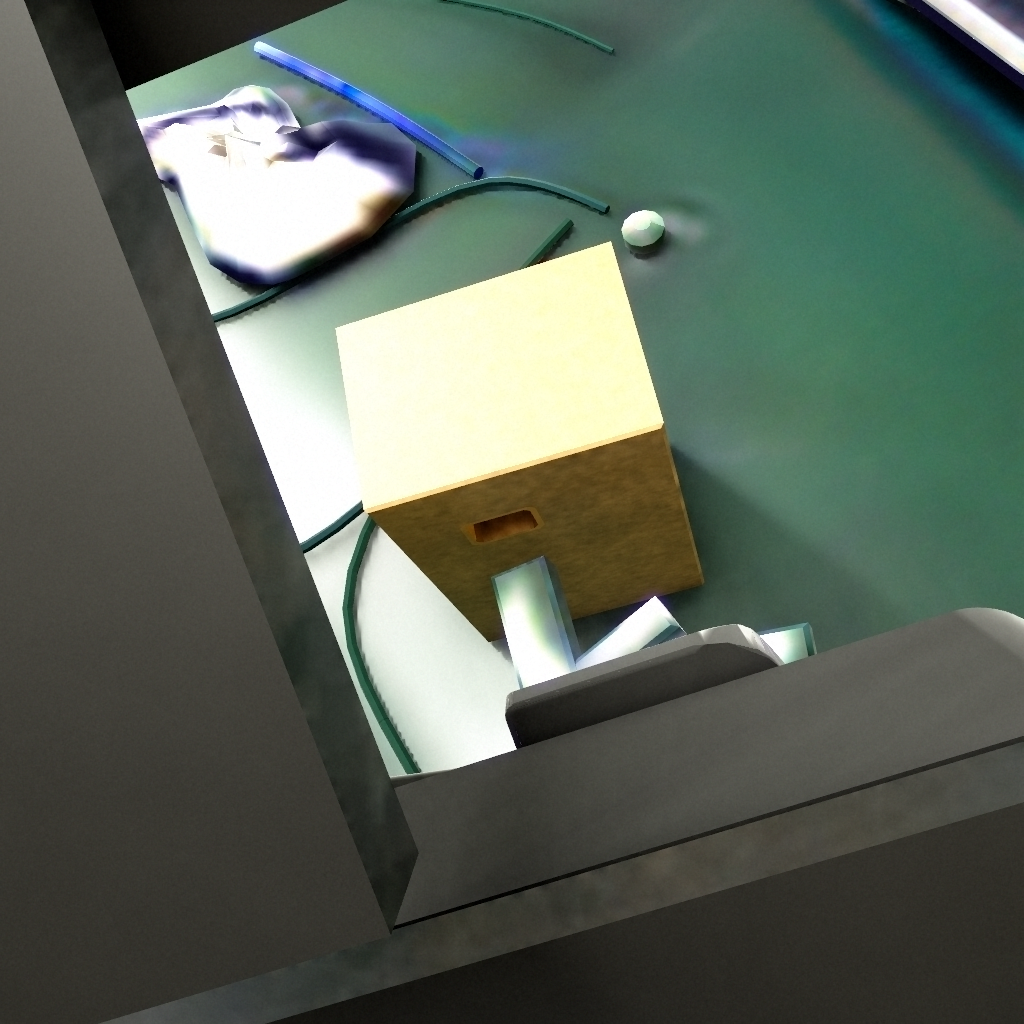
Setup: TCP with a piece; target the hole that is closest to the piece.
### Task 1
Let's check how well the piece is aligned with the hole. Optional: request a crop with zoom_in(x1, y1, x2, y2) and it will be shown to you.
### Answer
zoom_in(390, 460, 650, 720)
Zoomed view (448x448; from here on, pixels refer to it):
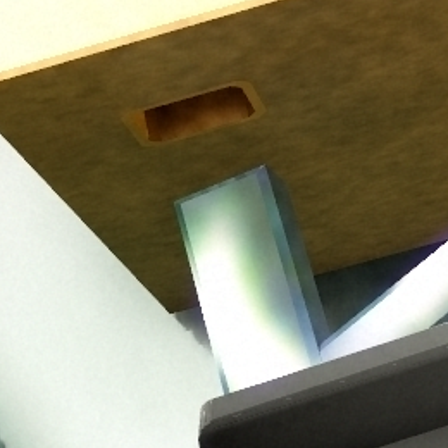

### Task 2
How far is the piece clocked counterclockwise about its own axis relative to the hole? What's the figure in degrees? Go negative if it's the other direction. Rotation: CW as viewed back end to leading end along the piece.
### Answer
9

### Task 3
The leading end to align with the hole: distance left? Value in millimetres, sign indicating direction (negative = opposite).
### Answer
1.7

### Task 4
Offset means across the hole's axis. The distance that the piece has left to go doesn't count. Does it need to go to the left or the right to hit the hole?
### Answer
left

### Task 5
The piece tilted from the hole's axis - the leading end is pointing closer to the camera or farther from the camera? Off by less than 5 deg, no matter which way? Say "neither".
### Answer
neither

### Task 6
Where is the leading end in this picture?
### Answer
x=230, y=189

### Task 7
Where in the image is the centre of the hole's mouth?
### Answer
x=194, y=114

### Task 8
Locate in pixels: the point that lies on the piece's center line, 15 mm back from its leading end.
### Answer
x=264, y=346

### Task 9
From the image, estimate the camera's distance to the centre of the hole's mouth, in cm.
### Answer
17.6 cm

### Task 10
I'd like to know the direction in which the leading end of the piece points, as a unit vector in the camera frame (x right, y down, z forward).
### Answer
[-0.19, -0.88, 0.44]

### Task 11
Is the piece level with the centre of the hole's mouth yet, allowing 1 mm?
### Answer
No

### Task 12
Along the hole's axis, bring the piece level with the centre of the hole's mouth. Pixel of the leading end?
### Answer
x=213, y=113

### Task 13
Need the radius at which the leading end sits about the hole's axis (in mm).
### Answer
1.8 mm
